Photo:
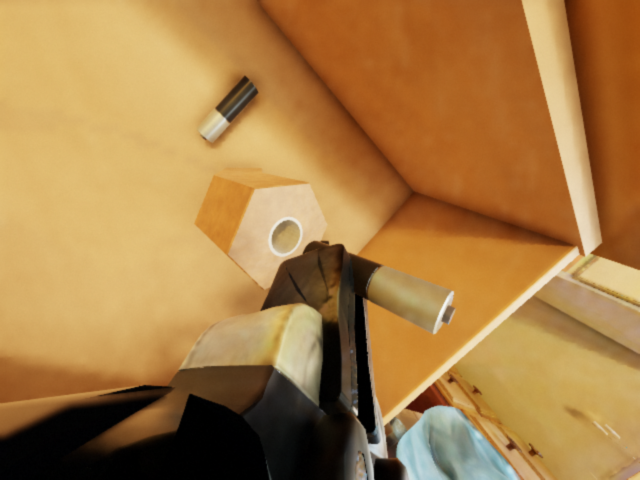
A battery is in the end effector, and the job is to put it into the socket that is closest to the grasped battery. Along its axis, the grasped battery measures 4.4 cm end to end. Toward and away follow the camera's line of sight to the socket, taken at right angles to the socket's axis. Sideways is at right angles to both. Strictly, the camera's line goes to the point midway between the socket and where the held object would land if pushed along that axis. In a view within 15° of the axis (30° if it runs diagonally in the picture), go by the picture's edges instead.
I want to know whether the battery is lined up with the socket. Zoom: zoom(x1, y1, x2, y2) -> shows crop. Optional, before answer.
zoom(190, 140, 420, 370)
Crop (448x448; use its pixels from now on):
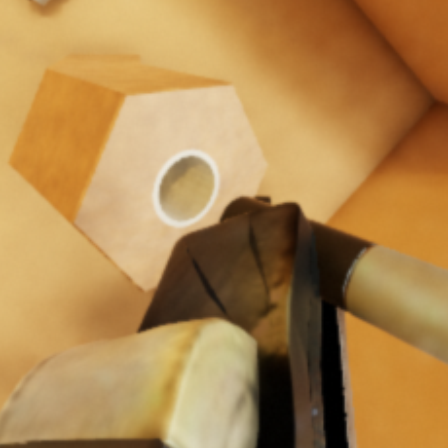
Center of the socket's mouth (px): (188, 189)
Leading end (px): (237, 222)
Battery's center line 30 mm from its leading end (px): (391, 292)
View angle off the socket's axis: 40.1°
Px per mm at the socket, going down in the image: 4.3
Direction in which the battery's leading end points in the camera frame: [-0.71, -0.26, 0.66]
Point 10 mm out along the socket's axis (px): (214, 203)
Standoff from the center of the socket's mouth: 24 mm
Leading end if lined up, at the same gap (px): (257, 226)
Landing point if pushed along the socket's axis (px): (167, 184)
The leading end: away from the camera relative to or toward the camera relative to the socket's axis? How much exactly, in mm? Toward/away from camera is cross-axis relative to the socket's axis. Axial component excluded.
Toward, 6 mm
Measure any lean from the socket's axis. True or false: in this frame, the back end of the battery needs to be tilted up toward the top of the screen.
False
